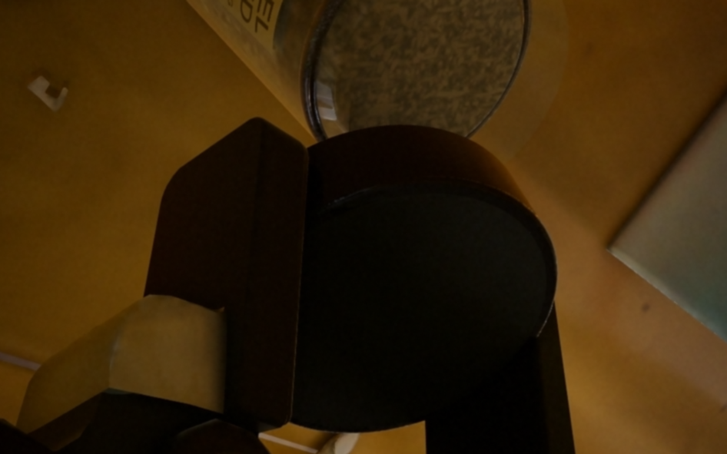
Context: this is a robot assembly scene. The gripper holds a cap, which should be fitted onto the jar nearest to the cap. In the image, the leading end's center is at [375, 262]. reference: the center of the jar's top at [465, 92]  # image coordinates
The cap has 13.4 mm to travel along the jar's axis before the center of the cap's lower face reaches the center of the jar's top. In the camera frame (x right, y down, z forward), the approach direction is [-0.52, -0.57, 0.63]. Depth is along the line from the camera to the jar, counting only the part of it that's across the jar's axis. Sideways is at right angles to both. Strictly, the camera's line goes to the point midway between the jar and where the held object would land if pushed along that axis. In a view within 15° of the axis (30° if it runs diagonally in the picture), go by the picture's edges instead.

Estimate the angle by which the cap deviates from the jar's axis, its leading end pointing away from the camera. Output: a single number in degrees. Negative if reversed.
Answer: 12
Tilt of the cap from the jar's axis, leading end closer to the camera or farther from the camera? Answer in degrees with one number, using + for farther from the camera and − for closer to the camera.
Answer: 12
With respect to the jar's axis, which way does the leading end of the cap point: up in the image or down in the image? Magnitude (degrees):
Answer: 12° up
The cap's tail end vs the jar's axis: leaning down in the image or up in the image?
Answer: Down
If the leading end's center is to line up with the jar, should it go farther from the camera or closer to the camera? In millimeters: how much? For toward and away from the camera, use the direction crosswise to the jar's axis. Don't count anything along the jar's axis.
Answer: 4.2 mm farther
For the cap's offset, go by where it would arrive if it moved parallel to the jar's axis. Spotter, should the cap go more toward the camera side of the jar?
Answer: No
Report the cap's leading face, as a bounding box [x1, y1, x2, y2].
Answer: [214, 124, 523, 373]
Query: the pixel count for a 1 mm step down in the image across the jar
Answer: 6.7
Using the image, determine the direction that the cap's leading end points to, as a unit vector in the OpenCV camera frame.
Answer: [-0.26, -0.62, 0.74]
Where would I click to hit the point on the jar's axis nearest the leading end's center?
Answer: [520, 135]
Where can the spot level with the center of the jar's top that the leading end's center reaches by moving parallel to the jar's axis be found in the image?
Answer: [329, 209]
